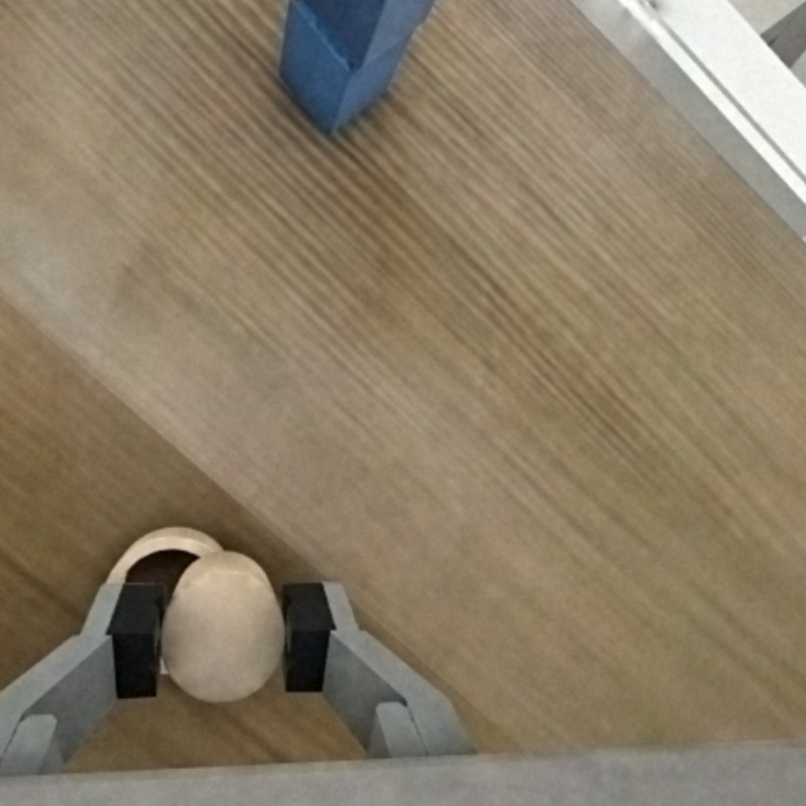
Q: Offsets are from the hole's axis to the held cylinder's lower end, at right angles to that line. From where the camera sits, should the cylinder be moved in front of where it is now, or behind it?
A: behind
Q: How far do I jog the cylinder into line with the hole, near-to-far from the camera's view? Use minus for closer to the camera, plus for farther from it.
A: +3.8 mm
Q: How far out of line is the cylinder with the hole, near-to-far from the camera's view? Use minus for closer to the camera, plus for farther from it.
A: -3.8 mm
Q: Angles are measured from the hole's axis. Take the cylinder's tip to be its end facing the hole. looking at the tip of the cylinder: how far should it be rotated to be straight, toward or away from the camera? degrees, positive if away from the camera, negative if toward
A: -5.7°
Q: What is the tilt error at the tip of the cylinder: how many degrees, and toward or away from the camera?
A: 5.7° away from the camera
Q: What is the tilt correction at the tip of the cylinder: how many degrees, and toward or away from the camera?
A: 5.7° toward the camera
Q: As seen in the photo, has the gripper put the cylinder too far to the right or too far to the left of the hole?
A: It has put it too far to the right.
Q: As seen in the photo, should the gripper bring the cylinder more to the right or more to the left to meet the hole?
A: It should bring it more to the left.
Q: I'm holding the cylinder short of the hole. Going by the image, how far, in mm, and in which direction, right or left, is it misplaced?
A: 15.6 mm, right
